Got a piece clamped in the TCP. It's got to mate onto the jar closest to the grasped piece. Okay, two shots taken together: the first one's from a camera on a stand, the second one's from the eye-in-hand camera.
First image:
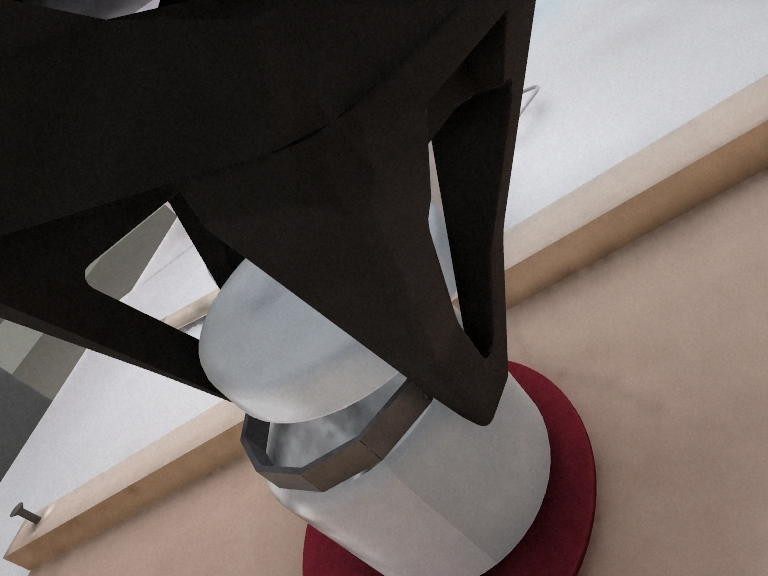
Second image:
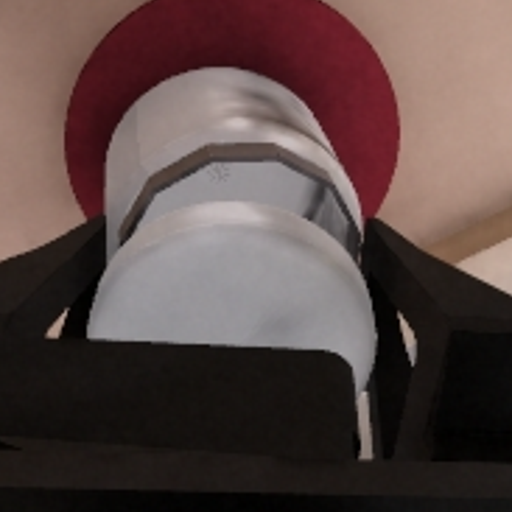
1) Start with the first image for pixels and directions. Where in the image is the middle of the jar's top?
[331, 362]

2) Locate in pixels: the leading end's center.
[336, 304]

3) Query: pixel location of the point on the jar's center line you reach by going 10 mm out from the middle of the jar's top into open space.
[302, 335]

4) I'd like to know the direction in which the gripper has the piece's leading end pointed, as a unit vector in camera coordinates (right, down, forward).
[0.48, 0.67, 0.57]

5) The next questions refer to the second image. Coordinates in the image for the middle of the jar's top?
[243, 267]

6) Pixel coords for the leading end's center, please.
[235, 326]

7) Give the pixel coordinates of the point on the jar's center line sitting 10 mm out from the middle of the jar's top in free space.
[249, 291]

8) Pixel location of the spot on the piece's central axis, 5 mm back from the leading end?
[234, 339]

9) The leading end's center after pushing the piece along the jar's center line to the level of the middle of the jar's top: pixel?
[231, 307]

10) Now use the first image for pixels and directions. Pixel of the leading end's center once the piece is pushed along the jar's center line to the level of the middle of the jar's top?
[356, 325]

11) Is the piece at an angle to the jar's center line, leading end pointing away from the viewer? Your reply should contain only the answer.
yes

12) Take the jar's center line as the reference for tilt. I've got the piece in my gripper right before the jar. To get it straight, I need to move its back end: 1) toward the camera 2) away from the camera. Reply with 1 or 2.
2

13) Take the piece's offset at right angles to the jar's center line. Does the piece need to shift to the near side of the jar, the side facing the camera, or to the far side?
near

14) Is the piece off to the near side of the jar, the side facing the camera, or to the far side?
far

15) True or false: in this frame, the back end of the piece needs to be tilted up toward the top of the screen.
False

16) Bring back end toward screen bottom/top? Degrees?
Toward screen bottom, 4°
